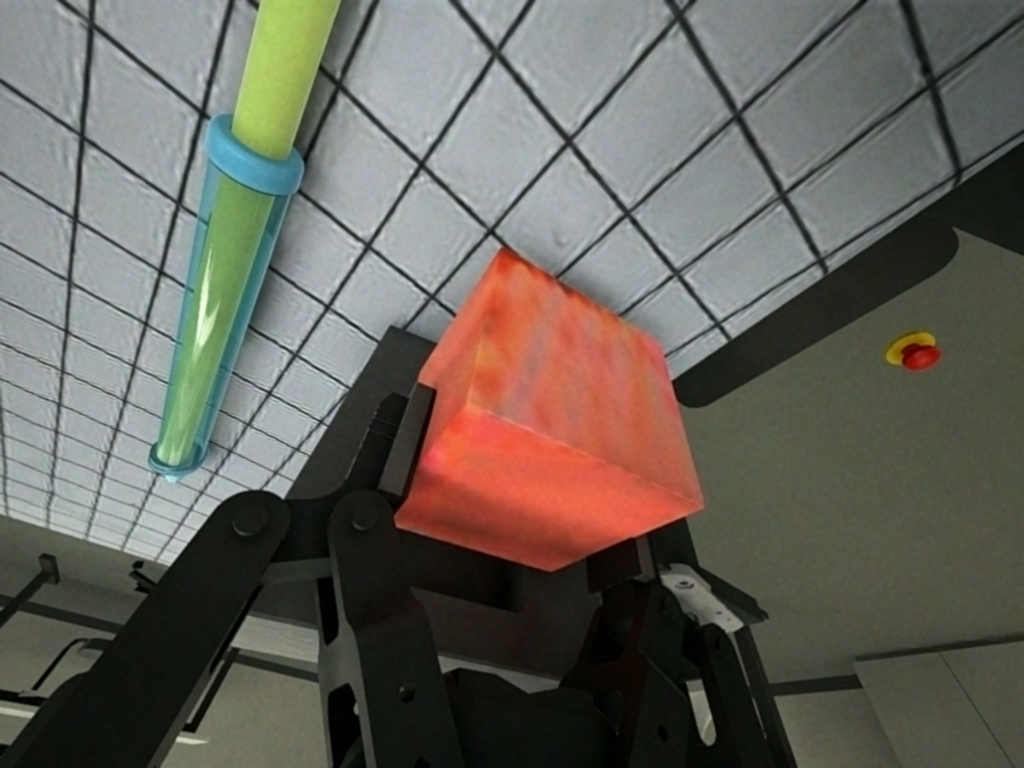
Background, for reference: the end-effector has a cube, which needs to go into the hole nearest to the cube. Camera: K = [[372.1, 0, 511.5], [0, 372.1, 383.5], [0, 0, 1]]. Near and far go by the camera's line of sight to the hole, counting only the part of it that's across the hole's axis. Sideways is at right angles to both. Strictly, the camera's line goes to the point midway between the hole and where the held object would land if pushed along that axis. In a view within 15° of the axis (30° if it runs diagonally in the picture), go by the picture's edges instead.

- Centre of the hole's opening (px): (447, 493)
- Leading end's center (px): (480, 464)
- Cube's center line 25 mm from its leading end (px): (511, 434)
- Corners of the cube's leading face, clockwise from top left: (420, 371), (552, 429), (552, 574), (367, 520)
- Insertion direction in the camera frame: [-0.40, 0.67, 0.63]
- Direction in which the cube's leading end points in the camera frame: [-0.51, 0.58, 0.64]
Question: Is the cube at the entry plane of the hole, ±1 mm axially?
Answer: No
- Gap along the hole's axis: 10.8 mm
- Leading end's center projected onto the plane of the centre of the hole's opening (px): (472, 477)
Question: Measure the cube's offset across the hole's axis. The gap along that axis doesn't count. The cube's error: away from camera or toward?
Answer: Away from the camera.
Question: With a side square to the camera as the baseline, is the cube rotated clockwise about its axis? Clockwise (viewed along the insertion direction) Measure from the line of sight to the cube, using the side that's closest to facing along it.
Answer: No
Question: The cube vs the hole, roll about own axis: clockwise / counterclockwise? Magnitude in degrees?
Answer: 2 degrees counterclockwise
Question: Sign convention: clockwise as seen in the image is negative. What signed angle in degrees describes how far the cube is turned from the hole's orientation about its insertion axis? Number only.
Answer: 2
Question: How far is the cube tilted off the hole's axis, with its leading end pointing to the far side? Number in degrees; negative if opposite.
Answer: 1
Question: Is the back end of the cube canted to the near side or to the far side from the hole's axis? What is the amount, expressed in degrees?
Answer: 1 degree to the near side
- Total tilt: 8 degrees
